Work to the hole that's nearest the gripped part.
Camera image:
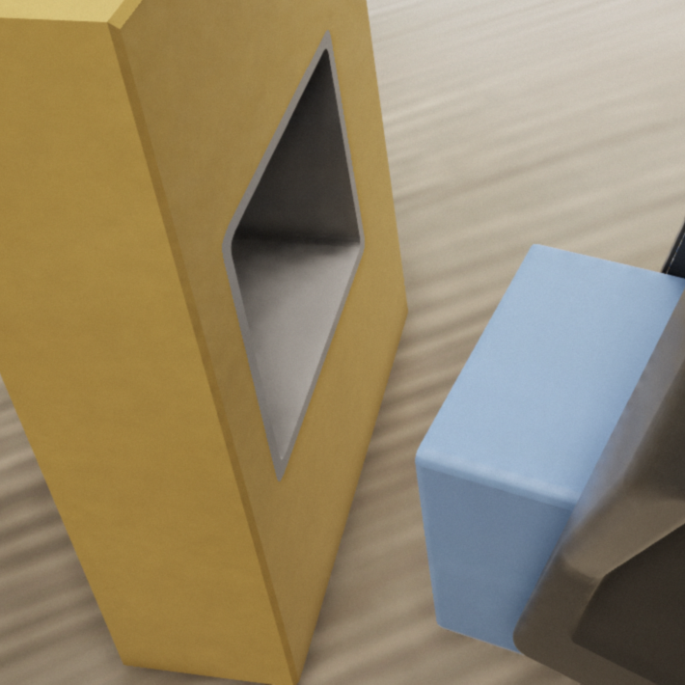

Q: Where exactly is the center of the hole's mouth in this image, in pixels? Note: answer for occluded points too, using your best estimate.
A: (306, 244)
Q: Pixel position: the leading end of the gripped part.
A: (486, 428)
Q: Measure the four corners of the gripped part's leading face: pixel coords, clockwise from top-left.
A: (535, 235), (542, 407), (436, 630), (410, 456)
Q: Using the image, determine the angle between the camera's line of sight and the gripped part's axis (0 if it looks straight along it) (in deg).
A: 73
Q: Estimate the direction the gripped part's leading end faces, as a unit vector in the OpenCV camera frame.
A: [-0.92, -0.19, 0.34]
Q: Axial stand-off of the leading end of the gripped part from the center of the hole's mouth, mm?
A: 24 mm
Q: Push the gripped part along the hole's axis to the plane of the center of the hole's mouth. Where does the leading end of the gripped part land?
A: (267, 407)
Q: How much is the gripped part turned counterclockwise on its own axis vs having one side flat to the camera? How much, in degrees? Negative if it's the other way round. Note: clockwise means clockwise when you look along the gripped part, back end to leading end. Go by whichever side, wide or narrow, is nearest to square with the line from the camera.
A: -35
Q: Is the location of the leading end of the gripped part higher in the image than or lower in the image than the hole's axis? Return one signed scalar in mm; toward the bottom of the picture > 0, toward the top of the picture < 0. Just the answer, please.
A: 18
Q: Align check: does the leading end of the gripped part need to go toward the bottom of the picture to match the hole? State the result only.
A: no
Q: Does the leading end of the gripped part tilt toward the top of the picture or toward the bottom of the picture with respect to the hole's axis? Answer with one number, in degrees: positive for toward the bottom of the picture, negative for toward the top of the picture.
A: -11
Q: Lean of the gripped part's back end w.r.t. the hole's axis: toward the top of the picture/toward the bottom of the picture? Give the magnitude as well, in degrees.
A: 11° down
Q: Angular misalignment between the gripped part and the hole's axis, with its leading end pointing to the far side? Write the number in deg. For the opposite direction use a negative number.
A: 9
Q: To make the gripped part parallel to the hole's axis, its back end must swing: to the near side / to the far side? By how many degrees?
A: 9° to the far side
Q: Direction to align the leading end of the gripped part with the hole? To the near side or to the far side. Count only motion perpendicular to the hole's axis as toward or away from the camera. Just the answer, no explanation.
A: far side
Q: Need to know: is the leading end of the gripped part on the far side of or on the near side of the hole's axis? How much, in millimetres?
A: 7 mm to the near side
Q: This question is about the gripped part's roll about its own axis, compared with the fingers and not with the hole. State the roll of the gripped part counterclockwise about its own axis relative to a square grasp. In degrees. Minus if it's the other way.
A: -1
